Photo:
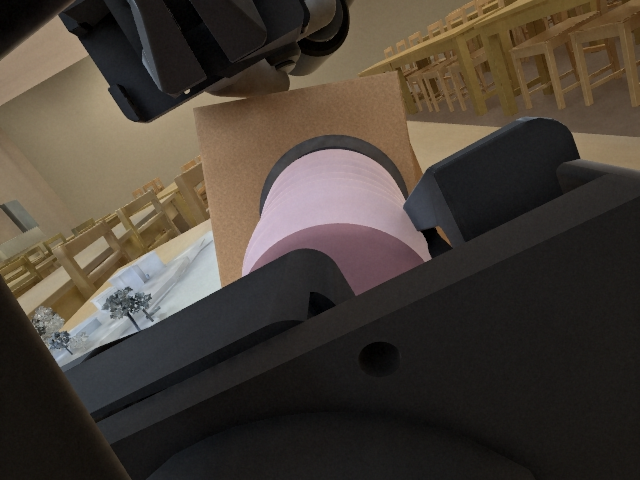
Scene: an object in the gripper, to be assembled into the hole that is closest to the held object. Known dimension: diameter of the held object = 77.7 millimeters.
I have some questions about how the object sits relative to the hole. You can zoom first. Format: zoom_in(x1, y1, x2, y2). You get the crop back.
zoom_in(210, 120, 510, 420)
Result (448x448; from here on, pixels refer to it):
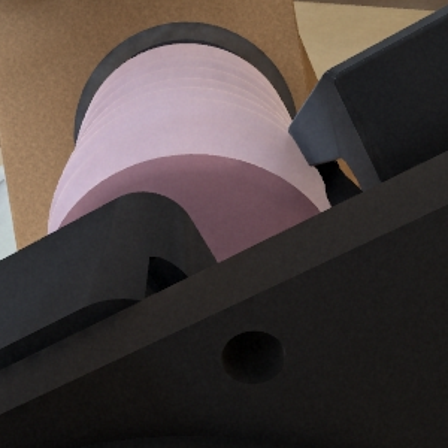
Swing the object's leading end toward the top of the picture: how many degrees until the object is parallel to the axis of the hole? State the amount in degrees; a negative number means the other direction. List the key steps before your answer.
Leading end at [185, 149]
50 mm back along its center line: [184, 202]
If it were straight, that would be at [185, 136]
The difference has a component of 65.9 px toward the bottom of the picture
At about 3.5 px/mm, that's 65.9 / 3.5 = 18.8 mm
Its tail end leans asin(18.8 / 50) = 22° that way, so its leading end points toward the top of the picture
Answer: -22
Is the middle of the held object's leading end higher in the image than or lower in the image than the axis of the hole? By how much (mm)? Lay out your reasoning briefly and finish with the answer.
Leading end at [185, 149], hole at [185, 133]
Gap along the axis ≈ 22.0 mm
Pushed straight in, it lands at [185, 153]
Its miss has a component of 20.2 px toward the bottom of the picture
Scale that way ≈ 2.41 px/mm
Offset = 20.2 / 2.41 = 8.4 mm
Answer: 8.4 mm lower
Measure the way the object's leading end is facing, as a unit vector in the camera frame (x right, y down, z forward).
[0.04, -0.36, 0.93]
